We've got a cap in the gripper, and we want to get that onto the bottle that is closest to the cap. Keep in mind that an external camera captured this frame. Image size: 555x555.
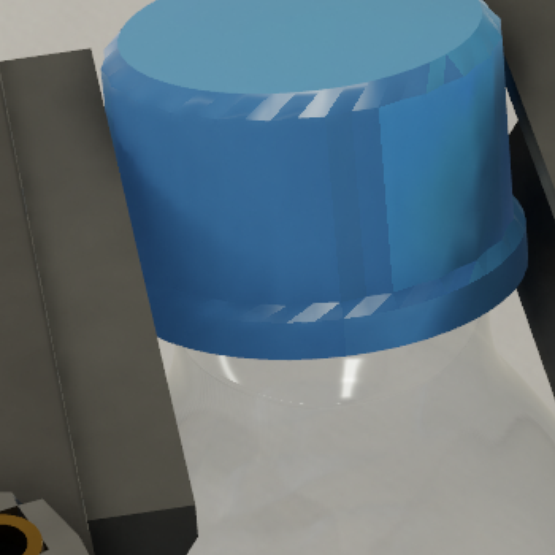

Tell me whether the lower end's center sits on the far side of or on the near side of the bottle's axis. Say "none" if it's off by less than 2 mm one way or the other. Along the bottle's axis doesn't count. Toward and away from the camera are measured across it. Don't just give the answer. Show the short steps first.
Lower end at (320, 270), bottle at (326, 282)
Gap along the axis ≈ 6.7 mm
Pushed straight on, it lands at (324, 327)
Its miss has a component of 44.6 px to the near side
Scale that way ≈ 8.99 px/mm
Offset = 44.6 / 8.99 = 5.0 mm
Final answer: near side
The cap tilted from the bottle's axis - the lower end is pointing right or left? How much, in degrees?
0°
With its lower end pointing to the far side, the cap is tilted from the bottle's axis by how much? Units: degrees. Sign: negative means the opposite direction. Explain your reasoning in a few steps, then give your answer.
Lower end at (320, 270)
20 mm back along its center line: (299, 35)
If it were straight, that would be at (305, 88)
The difference has a component of 66.9 px to the far side
At about 8.97 px/mm, that's 66.9 / 8.97 = 7.5 mm
Its upper end leans asin(7.5 / 20) = 22° that way, so its lower end points to the near side
Final answer: -22
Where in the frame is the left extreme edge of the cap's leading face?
(114, 288)
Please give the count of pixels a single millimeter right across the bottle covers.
12.3
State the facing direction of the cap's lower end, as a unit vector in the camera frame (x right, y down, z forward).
[0.12, 0.90, 0.41]
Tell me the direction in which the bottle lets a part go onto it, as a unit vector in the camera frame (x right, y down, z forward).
[0.13, 0.68, 0.72]
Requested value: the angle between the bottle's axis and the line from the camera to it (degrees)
44°
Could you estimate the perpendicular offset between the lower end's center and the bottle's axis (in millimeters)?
5.0 mm
